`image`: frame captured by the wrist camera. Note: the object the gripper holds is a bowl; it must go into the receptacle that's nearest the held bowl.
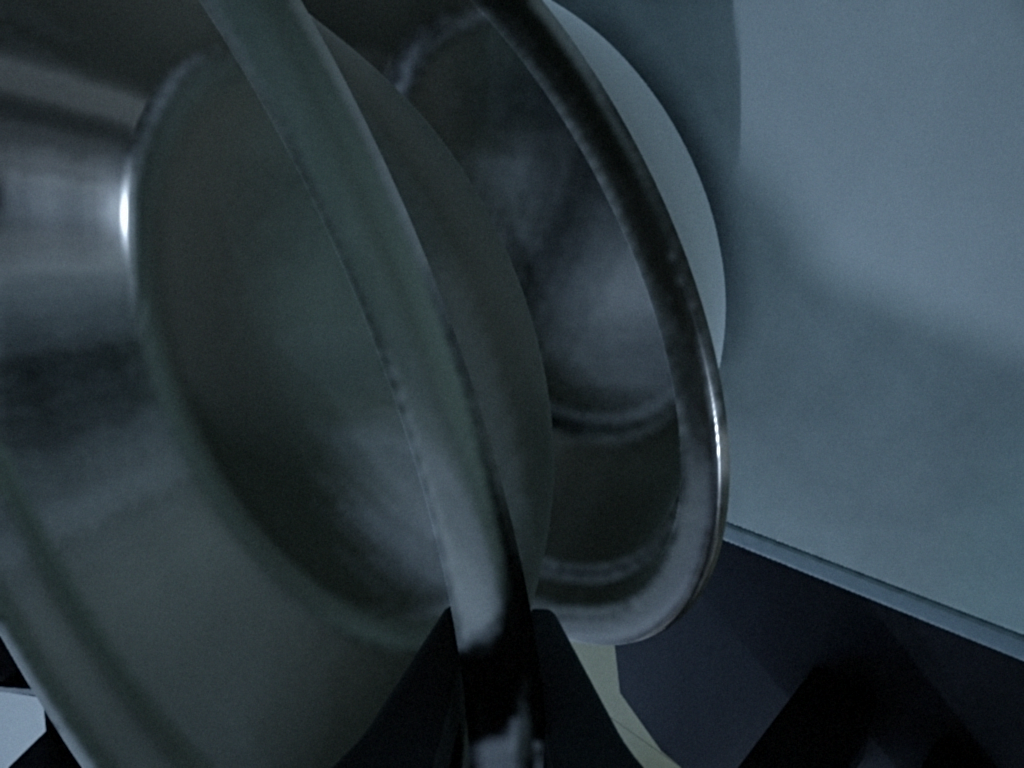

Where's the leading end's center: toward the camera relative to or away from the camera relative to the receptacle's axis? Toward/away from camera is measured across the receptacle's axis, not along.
Toward

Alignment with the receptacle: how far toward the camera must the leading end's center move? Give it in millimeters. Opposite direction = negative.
-23.6

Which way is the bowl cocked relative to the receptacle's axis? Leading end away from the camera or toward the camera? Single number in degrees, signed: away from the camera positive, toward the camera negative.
16

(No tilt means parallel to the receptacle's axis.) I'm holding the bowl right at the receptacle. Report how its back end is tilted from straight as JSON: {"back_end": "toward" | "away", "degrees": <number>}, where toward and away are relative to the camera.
{"back_end": "toward", "degrees": 16}

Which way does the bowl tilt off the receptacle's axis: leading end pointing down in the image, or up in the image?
Down

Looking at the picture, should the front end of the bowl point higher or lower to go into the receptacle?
higher

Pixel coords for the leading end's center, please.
(312, 369)

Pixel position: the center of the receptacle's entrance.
(382, 323)

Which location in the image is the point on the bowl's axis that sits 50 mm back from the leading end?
(129, 435)

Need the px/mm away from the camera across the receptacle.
1.3

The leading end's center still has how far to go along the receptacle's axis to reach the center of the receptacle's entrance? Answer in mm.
35.3 mm

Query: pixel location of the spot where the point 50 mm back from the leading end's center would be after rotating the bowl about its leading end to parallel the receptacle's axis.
(131, 468)
